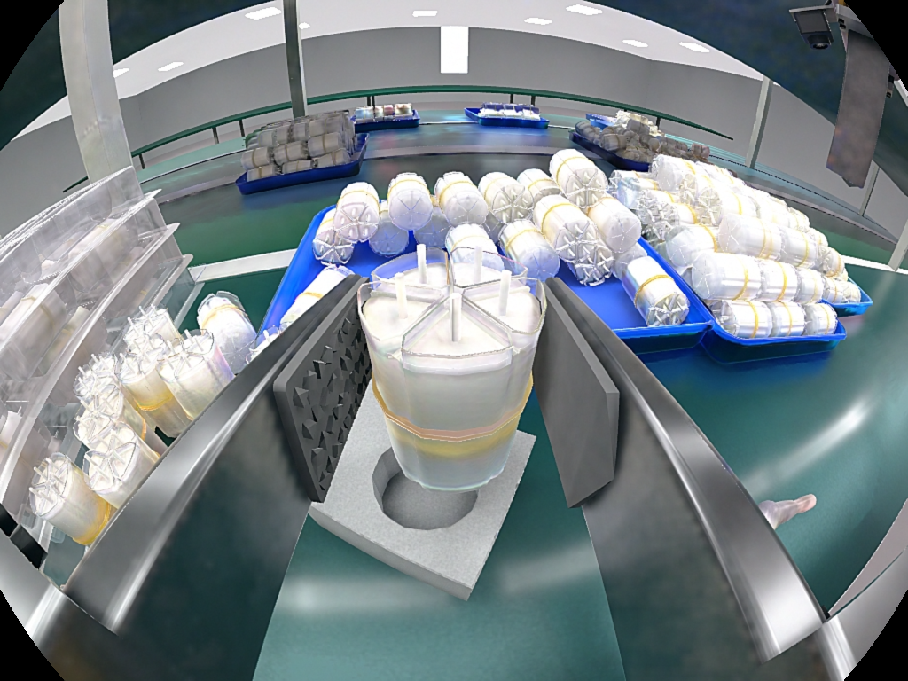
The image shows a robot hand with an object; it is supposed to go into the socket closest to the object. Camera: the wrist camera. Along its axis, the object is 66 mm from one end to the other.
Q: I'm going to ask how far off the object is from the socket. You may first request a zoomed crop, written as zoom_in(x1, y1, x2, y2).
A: zoom_in(260, 251, 690, 681)
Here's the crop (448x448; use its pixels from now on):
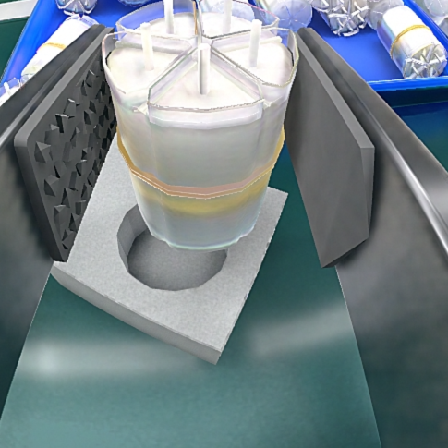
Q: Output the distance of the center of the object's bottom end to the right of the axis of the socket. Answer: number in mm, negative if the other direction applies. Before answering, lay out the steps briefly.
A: Leading end at (200, 200), socket at (173, 237)
Gap along the axis ≈ 23.4 mm
Pushed straight in, it lands at (200, 232)
Its miss has a component of 26.8 px to the right
Scale that way ≈ 2.76 px/mm
Offset = 26.8 / 2.76 = 9.7 mm
=> 9.7
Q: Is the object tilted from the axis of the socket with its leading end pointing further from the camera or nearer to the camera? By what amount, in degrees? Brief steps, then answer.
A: If it were straight, the object would be seen about 31° from end-on
It's seen about 31° from end-on
Its tail end leans 31 - 31 = 0°
=> 0°
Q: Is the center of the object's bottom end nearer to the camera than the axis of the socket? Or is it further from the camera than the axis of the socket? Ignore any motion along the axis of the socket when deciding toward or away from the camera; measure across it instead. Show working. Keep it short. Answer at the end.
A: Leading end at (200, 200), socket at (173, 237)
Gap along the axis ≈ 23.4 mm
Pushed straight in, it lands at (200, 232)
Its miss has a component of 3.8 px further from the camera
Scale that way ≈ 2.43 px/mm
Offset = 3.8 / 2.43 = 1.6 mm
=> Further
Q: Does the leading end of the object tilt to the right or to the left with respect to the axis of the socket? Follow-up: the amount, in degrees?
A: 0°
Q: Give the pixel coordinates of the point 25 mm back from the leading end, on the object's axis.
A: (200, 150)
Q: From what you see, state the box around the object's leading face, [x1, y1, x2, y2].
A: [140, 153, 259, 254]
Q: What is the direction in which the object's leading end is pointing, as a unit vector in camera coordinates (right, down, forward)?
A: [0.00, 0.74, 0.67]
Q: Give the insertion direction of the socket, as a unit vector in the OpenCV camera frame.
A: [-0.01, 0.74, 0.68]
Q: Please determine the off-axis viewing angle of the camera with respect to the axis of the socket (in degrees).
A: 25
